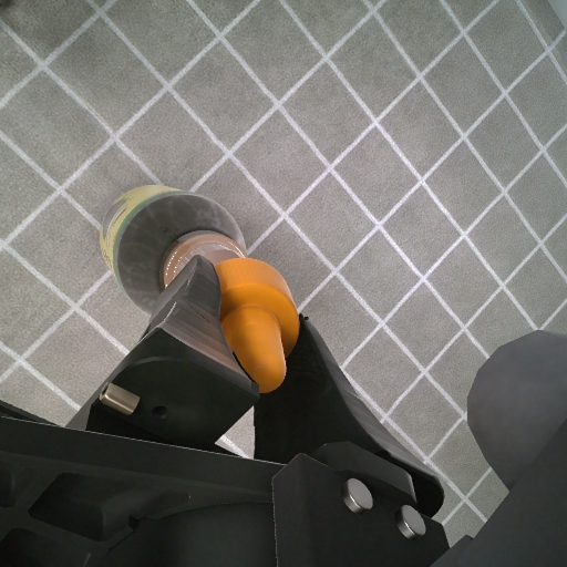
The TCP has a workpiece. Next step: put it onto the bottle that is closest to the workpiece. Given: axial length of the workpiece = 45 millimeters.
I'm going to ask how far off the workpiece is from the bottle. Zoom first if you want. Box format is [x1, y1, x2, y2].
[110, 200, 340, 430]
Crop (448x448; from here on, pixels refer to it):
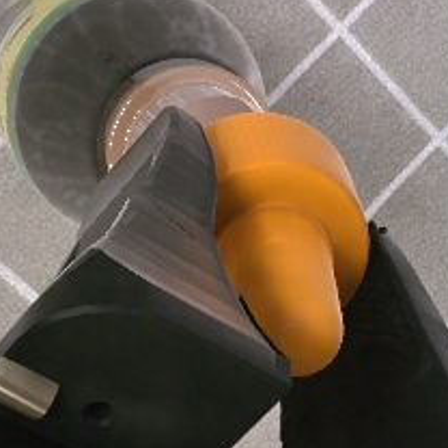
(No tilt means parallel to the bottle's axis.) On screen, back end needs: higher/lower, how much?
Higher, 12°
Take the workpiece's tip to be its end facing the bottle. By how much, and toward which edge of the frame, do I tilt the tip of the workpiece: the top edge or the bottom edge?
12° toward the bottom edge
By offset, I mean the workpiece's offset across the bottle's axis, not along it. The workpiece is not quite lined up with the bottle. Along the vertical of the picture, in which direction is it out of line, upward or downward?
Downward
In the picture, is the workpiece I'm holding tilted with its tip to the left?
No
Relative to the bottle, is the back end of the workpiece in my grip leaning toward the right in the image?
No
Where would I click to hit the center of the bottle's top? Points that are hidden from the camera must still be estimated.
(198, 155)
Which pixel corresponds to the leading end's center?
(252, 204)
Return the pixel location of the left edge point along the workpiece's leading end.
(151, 207)
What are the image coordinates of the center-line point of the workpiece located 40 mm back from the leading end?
(298, 333)
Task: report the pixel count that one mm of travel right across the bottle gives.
5.5
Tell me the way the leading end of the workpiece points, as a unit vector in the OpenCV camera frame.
[-0.21, -0.38, 0.90]
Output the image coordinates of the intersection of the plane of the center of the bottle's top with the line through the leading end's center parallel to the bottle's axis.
(204, 168)
